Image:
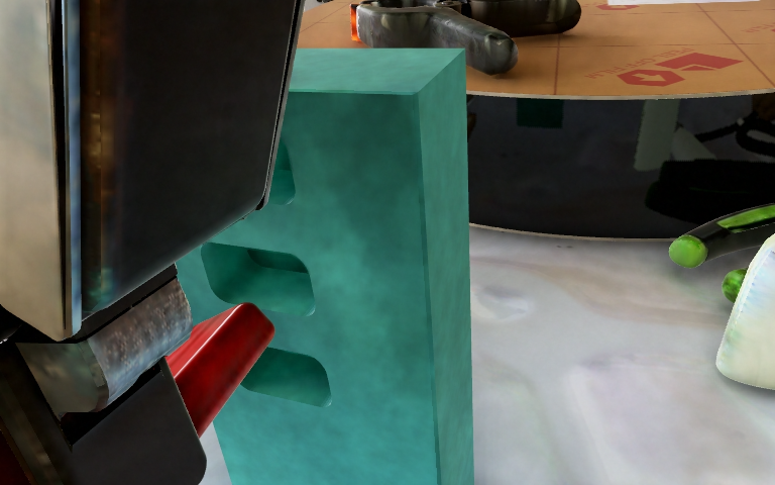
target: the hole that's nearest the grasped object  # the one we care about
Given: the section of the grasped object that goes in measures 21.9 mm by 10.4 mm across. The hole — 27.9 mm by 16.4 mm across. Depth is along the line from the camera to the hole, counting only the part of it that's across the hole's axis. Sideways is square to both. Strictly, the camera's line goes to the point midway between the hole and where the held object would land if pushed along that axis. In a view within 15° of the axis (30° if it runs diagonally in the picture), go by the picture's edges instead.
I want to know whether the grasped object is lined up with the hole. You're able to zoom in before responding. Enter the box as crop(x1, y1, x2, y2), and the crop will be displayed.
crop(150, 180, 400, 430)
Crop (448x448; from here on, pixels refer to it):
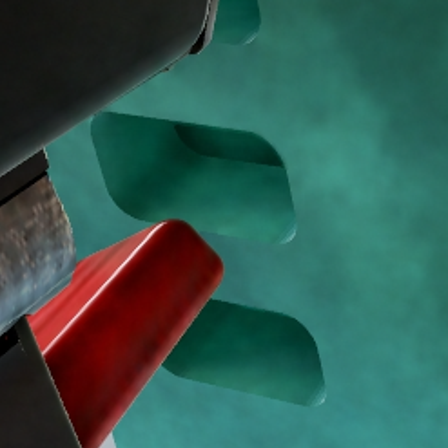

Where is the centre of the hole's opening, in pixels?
[191, 177]

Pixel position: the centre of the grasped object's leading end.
[156, 260]

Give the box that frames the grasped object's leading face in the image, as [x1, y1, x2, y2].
[79, 204, 238, 310]

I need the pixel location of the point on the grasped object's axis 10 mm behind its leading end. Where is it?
[109, 319]

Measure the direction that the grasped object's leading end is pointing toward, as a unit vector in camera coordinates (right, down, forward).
[0.33, -0.55, 0.77]

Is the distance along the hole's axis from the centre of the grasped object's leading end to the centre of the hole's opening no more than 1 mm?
no

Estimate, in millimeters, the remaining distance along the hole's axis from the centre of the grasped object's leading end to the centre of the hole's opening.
12 mm

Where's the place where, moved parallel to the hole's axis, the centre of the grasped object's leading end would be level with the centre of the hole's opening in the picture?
[207, 205]

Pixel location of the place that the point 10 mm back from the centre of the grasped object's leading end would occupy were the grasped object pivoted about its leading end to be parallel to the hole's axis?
[105, 314]

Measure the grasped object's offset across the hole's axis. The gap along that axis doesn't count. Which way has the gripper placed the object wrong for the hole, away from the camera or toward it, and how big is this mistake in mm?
Away from the camera, 2 mm.

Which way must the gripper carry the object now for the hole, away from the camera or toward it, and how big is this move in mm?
Toward the camera, 2 mm.

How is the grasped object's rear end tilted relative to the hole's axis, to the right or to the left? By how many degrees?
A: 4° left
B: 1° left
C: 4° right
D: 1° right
C

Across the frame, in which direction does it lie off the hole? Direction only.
right

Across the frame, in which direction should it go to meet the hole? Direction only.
left

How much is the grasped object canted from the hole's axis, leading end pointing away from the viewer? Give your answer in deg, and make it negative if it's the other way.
-1

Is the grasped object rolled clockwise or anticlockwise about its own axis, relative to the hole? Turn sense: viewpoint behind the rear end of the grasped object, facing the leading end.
anticlockwise

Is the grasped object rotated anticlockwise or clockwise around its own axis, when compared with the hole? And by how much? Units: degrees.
32° anticlockwise

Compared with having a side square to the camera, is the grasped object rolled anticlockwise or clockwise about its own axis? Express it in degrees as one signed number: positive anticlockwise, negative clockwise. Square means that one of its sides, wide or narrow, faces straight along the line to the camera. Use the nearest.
-17
